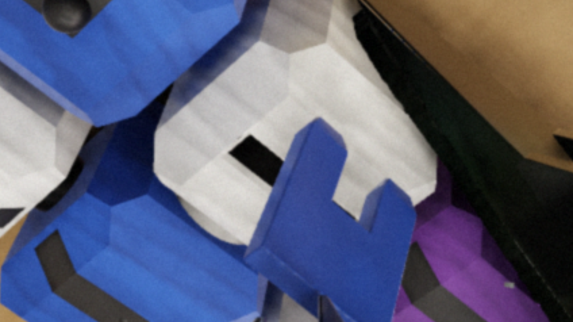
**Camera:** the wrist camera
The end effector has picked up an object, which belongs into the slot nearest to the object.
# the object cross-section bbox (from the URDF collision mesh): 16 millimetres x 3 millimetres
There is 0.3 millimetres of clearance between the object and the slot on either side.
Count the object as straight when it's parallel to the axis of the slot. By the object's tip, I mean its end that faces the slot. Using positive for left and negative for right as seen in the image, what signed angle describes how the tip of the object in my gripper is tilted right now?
-7.6°
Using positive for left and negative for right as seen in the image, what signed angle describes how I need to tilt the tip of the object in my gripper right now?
7.6°
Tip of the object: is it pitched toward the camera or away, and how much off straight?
Toward, 2.6°
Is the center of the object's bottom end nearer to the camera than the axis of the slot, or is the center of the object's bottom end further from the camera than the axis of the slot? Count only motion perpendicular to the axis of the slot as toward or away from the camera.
Nearer
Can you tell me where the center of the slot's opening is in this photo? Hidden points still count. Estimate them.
[293, 189]
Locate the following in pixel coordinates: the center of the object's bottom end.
[362, 159]
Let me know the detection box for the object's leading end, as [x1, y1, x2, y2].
[306, 109, 416, 205]
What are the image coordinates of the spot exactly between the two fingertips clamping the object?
[300, 296]
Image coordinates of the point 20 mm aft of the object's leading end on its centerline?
[321, 287]
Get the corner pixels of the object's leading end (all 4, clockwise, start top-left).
[306, 119], [319, 109], [416, 197], [403, 205]
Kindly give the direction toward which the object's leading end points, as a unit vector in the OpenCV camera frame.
[0.14, -0.57, 0.81]
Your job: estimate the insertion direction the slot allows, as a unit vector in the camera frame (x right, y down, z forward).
[0.00, -0.56, 0.83]
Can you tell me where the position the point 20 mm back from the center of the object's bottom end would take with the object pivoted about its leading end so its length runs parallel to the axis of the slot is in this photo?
[349, 285]
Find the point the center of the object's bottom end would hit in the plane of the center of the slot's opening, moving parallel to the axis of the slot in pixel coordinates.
[364, 140]
